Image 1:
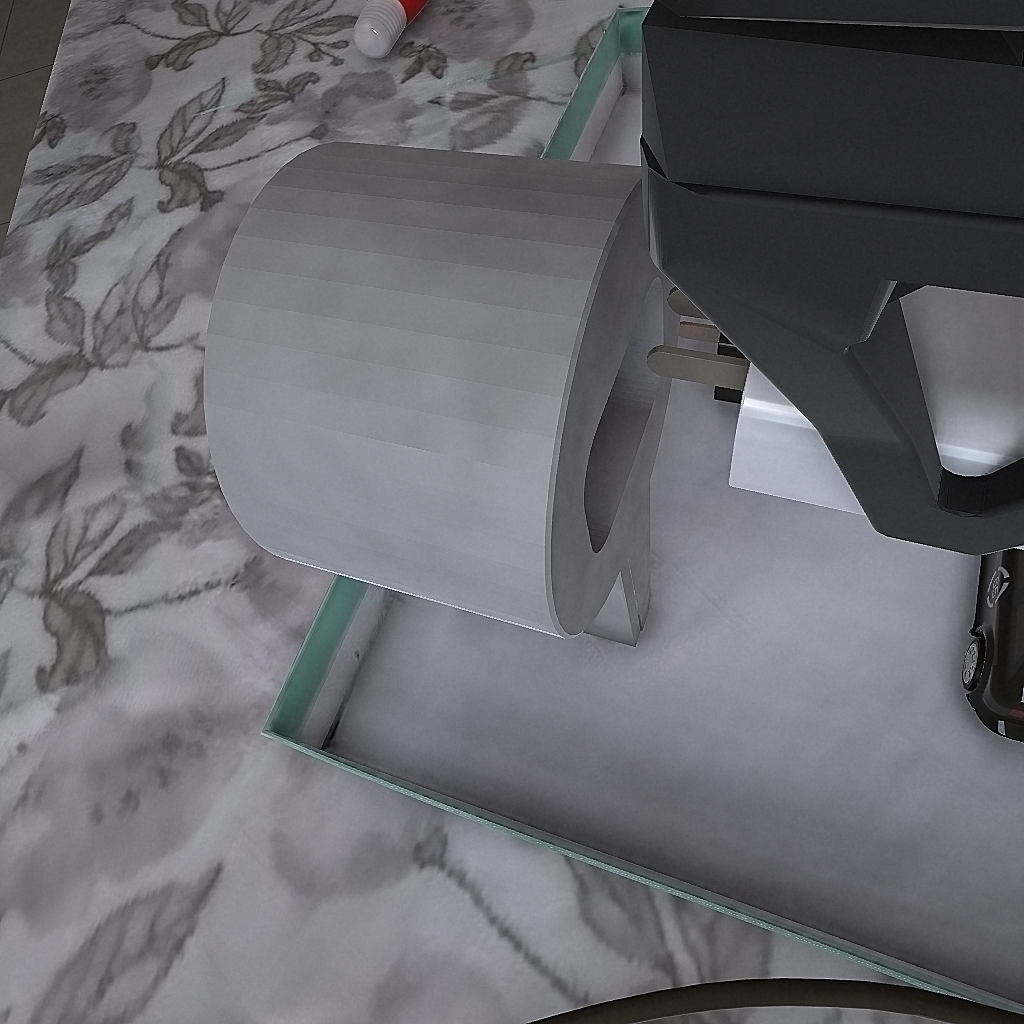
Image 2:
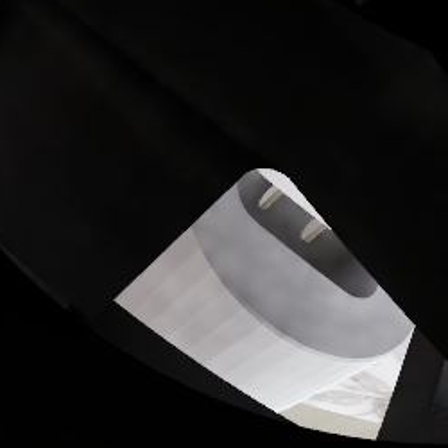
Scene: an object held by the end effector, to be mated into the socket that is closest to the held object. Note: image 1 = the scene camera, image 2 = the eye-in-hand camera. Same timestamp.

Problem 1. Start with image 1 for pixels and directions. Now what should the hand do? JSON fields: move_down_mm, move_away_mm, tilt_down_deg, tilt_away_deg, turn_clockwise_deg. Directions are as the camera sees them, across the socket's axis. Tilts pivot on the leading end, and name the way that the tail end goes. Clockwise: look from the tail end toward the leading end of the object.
{"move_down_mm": 15.1, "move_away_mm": 4.3, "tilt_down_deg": -1, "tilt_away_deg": -1, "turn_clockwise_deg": 2}
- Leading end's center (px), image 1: [657, 327]
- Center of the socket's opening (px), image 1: [628, 416]
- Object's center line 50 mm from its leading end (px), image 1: [1002, 383]
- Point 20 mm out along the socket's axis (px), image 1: [747, 438]
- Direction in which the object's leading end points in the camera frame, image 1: [-0.93, -0.23, 0.30]
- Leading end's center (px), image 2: [282, 221]
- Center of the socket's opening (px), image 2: [316, 220]
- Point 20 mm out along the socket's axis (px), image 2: [368, 176]
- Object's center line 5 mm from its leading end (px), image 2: [295, 209]
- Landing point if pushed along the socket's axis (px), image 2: [275, 227]
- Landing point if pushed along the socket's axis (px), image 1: [640, 324]
